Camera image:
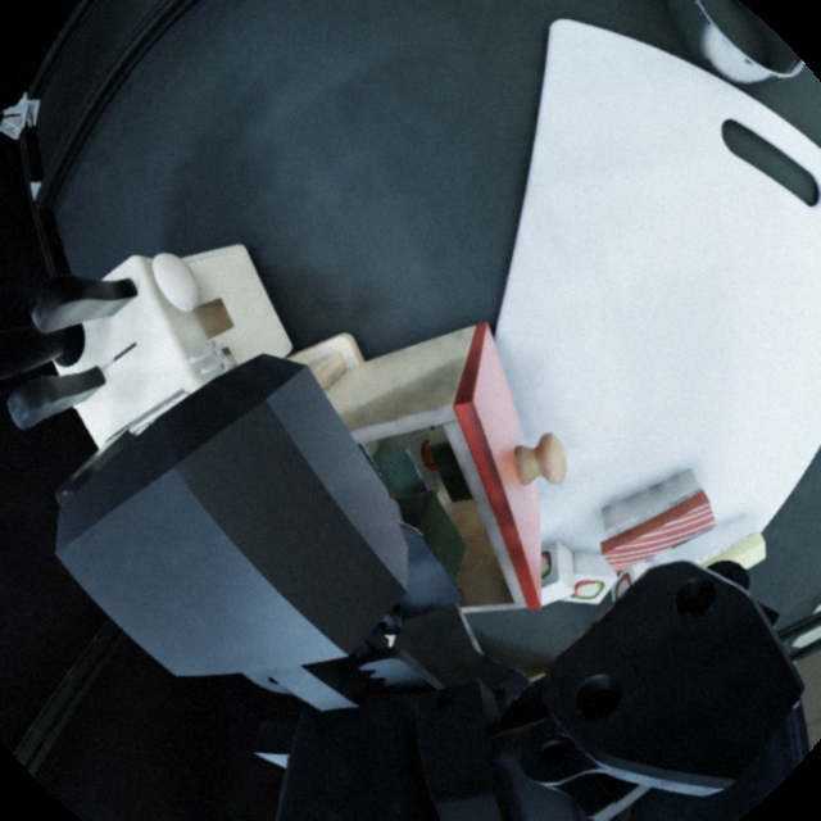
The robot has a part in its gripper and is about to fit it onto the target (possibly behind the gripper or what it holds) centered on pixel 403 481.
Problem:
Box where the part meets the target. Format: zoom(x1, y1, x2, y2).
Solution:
zoom(330, 450, 530, 650)
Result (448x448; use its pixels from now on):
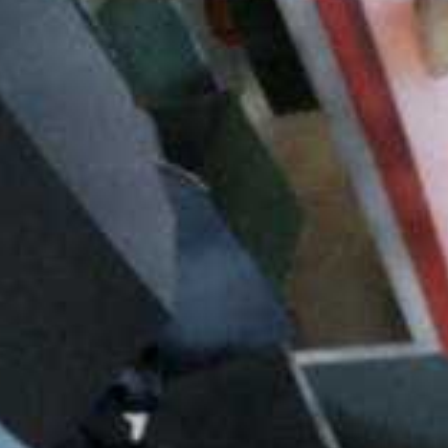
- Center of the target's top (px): (165, 70)
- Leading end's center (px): (197, 166)
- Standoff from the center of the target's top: 25.9 mm
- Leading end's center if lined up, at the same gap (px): (133, 148)
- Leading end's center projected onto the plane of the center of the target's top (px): (223, 86)

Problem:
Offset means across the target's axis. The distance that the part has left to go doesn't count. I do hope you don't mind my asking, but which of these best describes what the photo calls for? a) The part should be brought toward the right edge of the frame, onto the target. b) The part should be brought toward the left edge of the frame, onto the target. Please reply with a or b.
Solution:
b

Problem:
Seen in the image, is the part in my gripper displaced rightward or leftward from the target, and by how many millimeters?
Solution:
Rightward, 13.8 mm

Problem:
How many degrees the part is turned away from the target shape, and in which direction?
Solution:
4.7° counterclockwise

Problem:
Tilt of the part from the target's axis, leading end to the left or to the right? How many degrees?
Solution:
4.7° right

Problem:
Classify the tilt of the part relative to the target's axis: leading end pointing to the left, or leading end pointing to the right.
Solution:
Right
